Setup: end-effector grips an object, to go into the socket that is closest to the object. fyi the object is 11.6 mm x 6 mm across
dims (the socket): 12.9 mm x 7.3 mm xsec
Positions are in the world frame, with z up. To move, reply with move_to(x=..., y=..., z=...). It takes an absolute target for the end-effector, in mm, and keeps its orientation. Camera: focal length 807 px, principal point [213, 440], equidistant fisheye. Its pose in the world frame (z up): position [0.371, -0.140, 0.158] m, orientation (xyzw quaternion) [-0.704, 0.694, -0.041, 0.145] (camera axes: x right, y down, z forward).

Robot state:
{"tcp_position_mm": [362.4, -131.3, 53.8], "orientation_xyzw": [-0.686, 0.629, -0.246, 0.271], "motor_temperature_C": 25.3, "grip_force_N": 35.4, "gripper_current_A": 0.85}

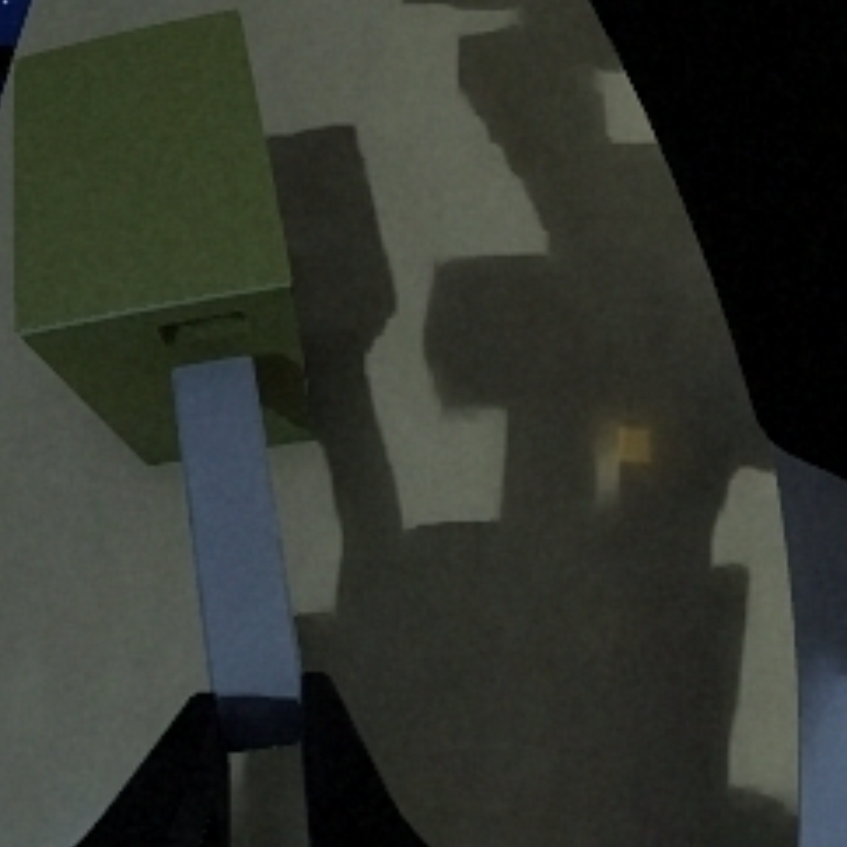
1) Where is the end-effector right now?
[362.4, -131.3, 53.8]

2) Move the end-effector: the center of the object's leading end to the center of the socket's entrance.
move_to(x=367.9, y=-130.2, z=56.6)
